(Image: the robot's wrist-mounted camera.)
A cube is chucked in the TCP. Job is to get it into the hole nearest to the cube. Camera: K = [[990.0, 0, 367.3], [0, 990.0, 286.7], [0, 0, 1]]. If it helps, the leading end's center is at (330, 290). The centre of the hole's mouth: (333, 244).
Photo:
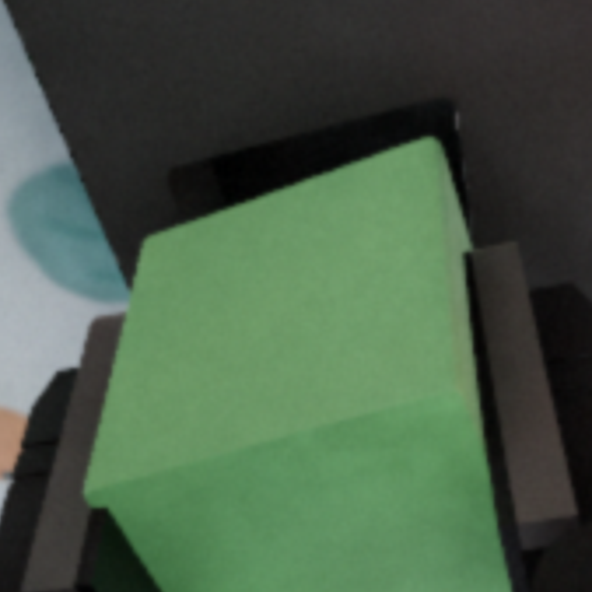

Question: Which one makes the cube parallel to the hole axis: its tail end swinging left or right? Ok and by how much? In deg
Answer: left, 1°
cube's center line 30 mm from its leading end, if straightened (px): (323, 473)
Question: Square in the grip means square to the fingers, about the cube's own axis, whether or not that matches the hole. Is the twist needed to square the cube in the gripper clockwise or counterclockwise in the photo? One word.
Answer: clockwise
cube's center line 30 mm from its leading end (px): (328, 481)
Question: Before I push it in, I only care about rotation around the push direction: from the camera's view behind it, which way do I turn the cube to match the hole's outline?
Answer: Clockwise
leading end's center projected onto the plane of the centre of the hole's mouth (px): (332, 234)
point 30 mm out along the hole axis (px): (328, 399)
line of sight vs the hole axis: 36°
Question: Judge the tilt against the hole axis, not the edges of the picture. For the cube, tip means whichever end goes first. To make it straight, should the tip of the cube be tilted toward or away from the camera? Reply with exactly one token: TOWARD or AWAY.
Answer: AWAY
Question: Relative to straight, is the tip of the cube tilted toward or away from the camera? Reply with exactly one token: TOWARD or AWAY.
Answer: TOWARD
